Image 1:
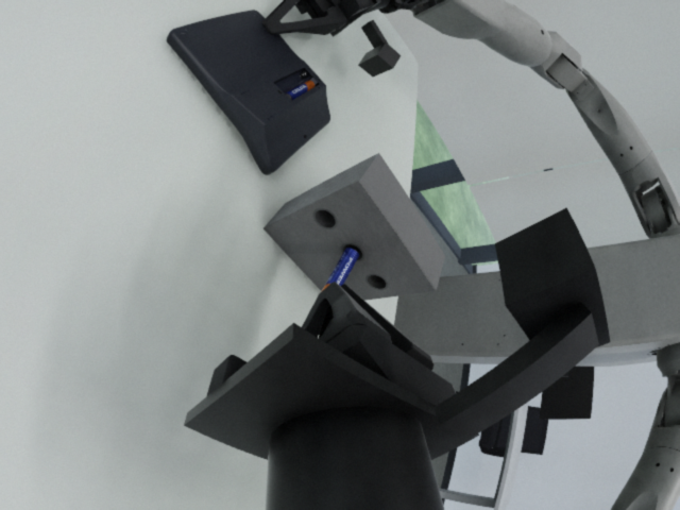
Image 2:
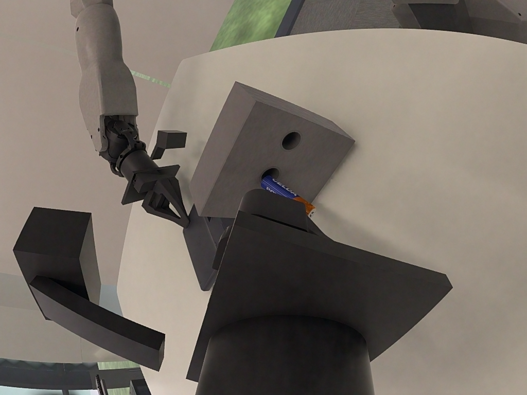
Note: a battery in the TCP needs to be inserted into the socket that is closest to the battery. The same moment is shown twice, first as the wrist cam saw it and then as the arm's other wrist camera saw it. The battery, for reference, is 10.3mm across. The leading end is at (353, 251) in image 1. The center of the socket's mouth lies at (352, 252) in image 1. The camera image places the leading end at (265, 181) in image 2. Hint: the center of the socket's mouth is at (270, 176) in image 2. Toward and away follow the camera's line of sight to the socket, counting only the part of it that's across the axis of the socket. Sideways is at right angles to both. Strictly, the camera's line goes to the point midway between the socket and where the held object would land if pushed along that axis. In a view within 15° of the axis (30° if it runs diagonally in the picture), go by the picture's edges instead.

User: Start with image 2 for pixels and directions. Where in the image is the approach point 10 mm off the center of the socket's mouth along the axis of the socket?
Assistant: (276, 184)
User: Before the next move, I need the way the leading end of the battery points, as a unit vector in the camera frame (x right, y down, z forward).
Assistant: [-0.69, -0.52, 0.51]
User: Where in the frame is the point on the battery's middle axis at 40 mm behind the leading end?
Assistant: (307, 211)
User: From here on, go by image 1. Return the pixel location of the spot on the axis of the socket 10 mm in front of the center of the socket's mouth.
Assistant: (346, 262)
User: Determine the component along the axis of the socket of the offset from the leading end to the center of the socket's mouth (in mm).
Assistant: 3.1 mm
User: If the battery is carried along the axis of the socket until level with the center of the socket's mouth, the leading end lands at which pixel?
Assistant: (354, 247)
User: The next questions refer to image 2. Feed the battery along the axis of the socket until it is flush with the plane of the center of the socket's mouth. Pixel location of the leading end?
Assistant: (263, 178)
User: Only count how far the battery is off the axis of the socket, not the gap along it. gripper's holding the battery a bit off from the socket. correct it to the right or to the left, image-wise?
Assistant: to the right
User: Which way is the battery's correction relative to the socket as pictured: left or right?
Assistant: Right
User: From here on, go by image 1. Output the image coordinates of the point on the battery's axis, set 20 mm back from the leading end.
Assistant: (339, 276)
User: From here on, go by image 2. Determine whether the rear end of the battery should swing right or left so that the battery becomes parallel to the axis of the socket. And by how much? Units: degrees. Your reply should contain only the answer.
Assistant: Left, 18°
